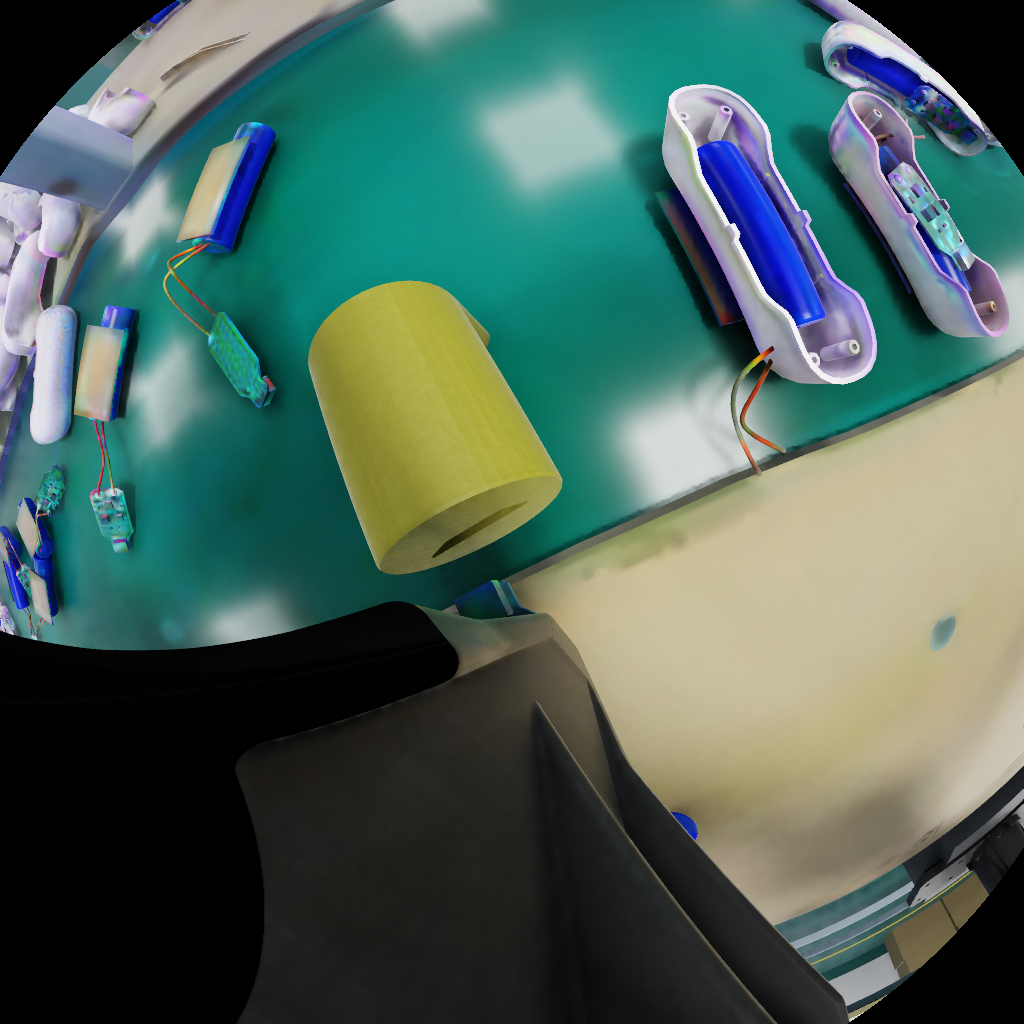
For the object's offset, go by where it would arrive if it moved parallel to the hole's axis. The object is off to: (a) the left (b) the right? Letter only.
a

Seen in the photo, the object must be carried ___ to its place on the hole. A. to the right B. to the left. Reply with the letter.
A

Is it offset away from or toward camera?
Away

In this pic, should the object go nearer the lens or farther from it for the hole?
Nearer

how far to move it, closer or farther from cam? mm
closer, 7 mm
